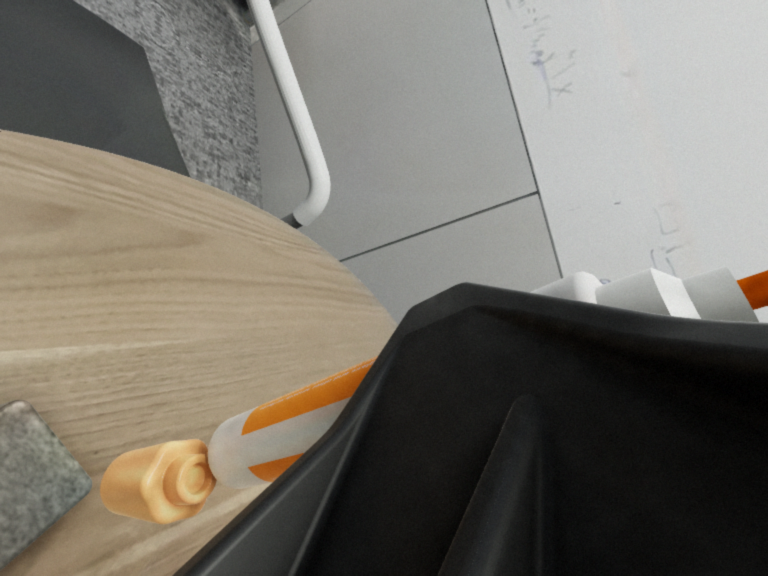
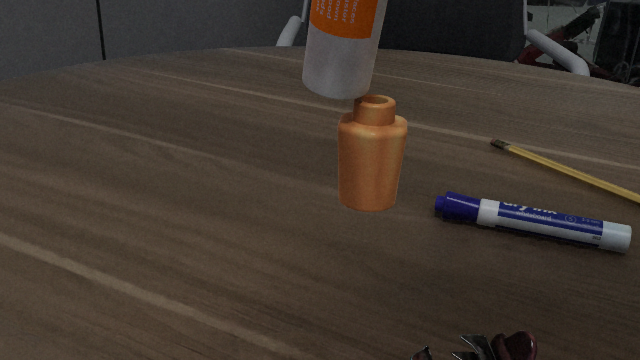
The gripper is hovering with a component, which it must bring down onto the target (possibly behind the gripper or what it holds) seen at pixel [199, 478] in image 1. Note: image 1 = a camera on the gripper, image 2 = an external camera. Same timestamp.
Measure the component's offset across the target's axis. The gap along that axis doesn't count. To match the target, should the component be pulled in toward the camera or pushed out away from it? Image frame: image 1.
Pulled in
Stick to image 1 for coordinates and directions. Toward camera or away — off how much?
9 mm away from the camera.
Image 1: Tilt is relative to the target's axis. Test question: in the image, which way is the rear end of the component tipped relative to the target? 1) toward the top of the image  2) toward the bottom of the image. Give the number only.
1
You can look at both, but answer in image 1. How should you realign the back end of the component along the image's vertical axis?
Tilt it down
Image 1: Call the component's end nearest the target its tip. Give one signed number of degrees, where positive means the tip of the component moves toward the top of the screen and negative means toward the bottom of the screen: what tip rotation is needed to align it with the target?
5
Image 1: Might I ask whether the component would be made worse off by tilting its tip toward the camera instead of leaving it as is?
No
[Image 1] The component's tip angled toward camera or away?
away
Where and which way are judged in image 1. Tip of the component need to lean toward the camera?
Yes
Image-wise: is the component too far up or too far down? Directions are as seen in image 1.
Too far up
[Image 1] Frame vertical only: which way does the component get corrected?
Toward the bottom
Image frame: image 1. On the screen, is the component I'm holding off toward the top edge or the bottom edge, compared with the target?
top
